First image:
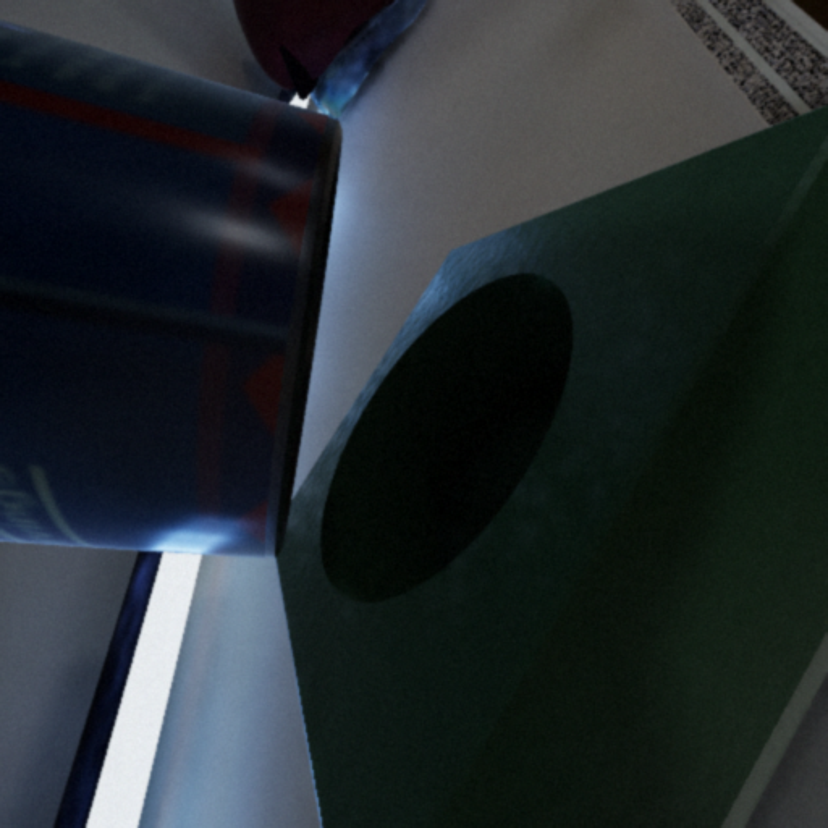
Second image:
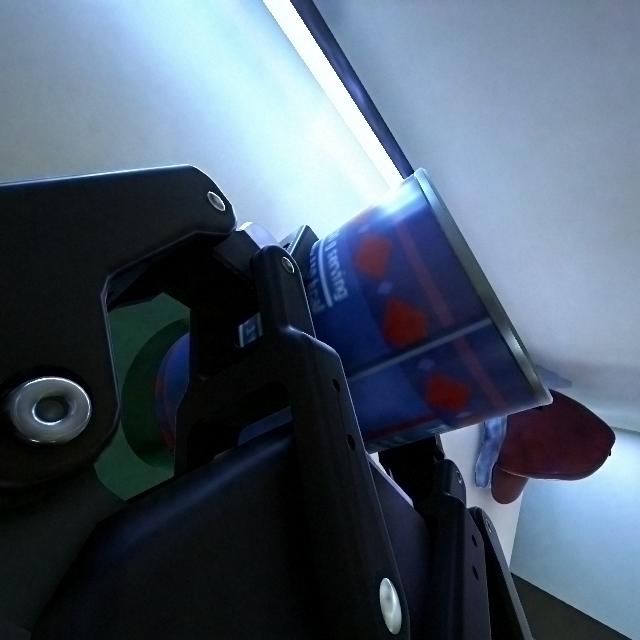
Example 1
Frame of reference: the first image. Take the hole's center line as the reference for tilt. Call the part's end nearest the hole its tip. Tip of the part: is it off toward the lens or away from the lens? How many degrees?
Toward the lens, 9°
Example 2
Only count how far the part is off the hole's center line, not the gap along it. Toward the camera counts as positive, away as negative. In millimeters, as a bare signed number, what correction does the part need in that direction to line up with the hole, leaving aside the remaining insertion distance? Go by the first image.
-4
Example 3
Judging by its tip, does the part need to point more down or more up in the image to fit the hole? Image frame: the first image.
down
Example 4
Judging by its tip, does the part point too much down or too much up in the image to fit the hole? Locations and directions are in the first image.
up
